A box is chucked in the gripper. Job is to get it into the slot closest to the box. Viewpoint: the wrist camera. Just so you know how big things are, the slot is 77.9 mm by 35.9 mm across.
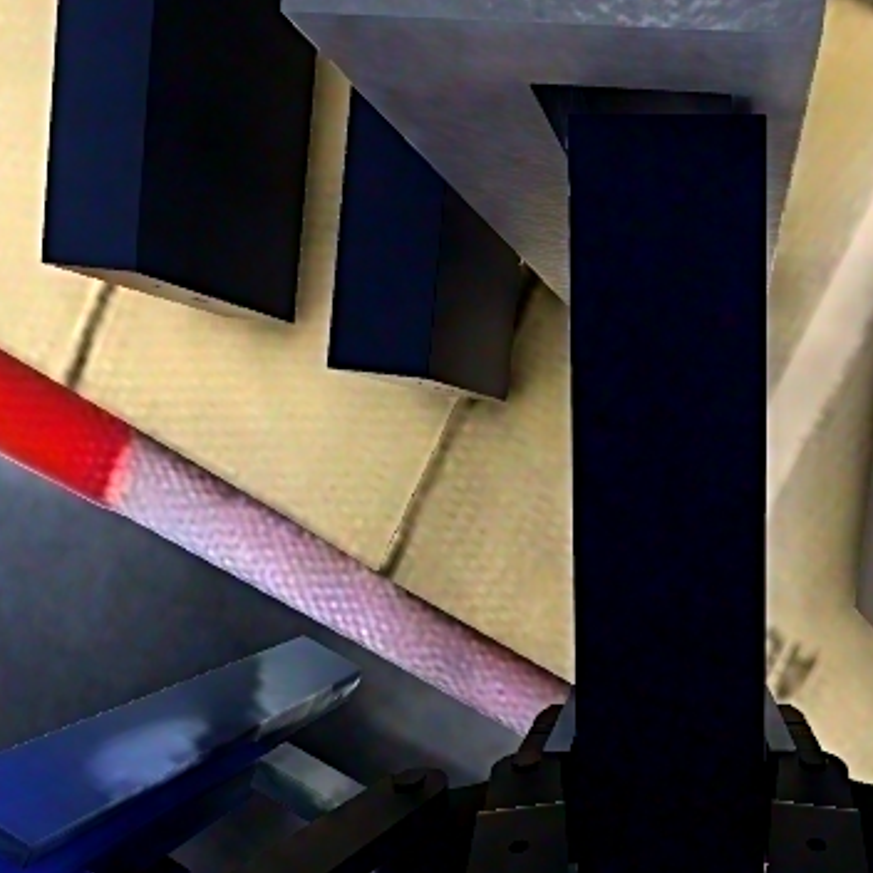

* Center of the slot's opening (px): (656, 191)
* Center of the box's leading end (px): (667, 205)
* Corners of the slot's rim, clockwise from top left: (528, 82), (731, 93), (731, 255), (613, 246)
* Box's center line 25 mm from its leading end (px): (668, 313)
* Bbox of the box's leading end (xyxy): [566, 112, 767, 258]
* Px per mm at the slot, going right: 4.2
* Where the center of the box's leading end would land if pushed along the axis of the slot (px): (669, 188)
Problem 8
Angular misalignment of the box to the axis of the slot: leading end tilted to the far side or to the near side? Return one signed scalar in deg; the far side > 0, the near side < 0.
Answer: 0
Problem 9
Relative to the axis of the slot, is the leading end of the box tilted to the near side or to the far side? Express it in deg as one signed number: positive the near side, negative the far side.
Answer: 0
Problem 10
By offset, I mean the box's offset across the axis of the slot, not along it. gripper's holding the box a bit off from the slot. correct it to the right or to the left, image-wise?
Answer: to the left
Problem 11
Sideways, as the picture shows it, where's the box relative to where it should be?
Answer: Too far right
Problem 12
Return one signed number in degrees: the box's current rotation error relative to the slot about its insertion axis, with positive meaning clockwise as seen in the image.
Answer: 6
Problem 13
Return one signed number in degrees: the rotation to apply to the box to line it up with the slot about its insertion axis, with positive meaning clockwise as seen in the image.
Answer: -6
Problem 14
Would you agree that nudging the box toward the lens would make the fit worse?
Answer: Yes
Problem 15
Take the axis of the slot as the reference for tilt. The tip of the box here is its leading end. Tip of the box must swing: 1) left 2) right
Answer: 2
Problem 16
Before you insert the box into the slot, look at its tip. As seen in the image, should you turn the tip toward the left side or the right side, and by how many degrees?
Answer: The right side, 7 degrees
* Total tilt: 7°
